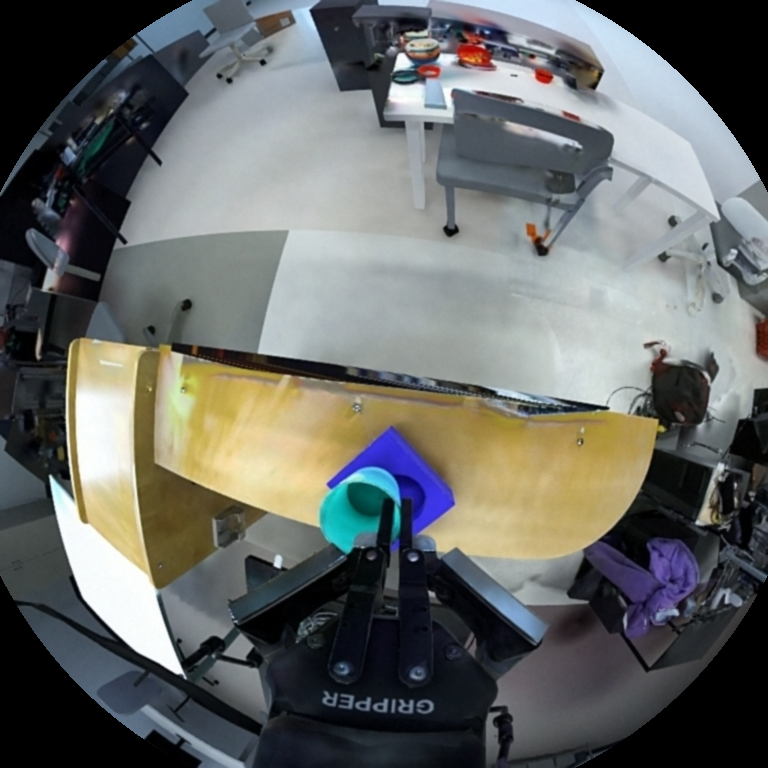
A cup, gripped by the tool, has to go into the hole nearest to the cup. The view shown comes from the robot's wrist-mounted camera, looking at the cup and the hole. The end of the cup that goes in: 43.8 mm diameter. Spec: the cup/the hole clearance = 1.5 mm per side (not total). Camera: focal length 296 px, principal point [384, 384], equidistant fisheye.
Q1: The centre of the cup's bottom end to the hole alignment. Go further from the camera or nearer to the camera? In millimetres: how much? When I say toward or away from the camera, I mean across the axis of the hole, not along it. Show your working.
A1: Leading end at [372, 492], hole at [397, 500]
Gap along the axis ≈ 15.9 mm
Pushed straight in, it lands at [375, 485]
Its miss has a component of 5.9 px nearer to the camera
Scale that way ≈ 1.09 px/mm
Offset = 5.9 / 1.09 = 5.4 mm
=> further, 5.4 mm
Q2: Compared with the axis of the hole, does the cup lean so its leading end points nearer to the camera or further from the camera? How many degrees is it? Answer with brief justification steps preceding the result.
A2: If it were straight, the cup would be seen about 23° from end-on
It's seen about 16° from end-on
Its rear end leans 23 - 16 = 7° nearer to the camera, so its leading end points further from the camera
=> further, 7 degrees
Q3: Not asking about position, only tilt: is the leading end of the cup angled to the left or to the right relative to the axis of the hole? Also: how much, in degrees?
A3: 0 degrees
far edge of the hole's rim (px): [388, 523]
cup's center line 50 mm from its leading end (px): [361, 511]
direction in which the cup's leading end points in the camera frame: [0.10, 0.12, 0.99]
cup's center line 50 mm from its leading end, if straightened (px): [357, 518]
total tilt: 7 degrees
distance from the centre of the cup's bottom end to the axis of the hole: 22.3 mm
